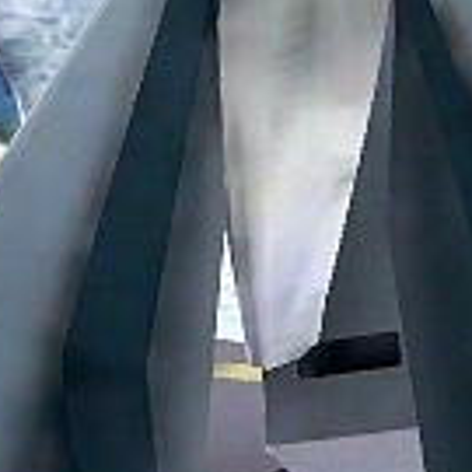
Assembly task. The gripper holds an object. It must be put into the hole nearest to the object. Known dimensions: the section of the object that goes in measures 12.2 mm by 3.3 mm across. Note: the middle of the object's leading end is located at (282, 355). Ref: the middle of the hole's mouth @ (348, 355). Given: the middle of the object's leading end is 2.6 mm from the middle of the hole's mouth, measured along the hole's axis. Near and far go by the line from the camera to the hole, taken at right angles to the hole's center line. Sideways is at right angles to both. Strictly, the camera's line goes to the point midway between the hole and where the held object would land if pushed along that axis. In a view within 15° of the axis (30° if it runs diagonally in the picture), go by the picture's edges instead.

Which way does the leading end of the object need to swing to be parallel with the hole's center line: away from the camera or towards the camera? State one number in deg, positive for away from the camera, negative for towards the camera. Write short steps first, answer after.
Leading end at (282, 355)
50 mm back along its center line: (290, 164)
If it were straight, that would be at (153, 169)
The difference has a component of 56.9 px towards the camera
At about 9.1 px/mm, that's 56.9 / 9.1 = 6.3 mm
Its tail end leans asin(6.3 / 50) = 7° that way, so its leading end points away from the camera
So: -7
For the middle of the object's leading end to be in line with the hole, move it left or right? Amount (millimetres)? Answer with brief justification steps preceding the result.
Leading end at (282, 355), hole at (348, 355)
Gap along the axis ≈ 2.6 mm
Pushed straight in, it lands at (286, 361)
Its miss has a component of 55.3 px left
Scale that way ≈ 7.51 px/mm
Offset = 55.3 / 7.51 = 7.4 mm
So: right, 7.4 mm
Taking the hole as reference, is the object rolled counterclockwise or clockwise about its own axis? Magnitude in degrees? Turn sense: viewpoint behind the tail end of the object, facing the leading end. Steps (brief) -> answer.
Across its leading end, its midline runs from (255, 365) to (308, 344)
Matched to the hole, that would run from (253, 356) to (310, 353)
So it's rolled about 20° counterclockwise
So: counterclockwise, 20°
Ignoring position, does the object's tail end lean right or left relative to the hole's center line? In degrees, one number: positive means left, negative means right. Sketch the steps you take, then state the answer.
Leading end at (282, 355)
50 mm back along its center line: (290, 164)
If it were straight, that would be at (153, 169)
The difference has a component of 119.3 px right
At about 11.06 px/mm, that's 119.3 / 11.06 = 10.8 mm
Its tail end leans asin(10.8 / 50) = 12° that way, so its leading end points left
So: -12
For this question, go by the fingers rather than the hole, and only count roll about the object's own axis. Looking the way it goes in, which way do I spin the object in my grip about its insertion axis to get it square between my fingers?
Clockwise
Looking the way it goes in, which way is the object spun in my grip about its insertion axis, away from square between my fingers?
Counterclockwise
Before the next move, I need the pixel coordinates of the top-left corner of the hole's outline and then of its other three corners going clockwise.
(295, 345), (398, 330), (402, 365), (298, 380)
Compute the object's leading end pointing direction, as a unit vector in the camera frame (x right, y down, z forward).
[-0.02, 0.62, 0.78]
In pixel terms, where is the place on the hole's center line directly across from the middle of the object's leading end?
(344, 348)
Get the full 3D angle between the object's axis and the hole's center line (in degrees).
14°
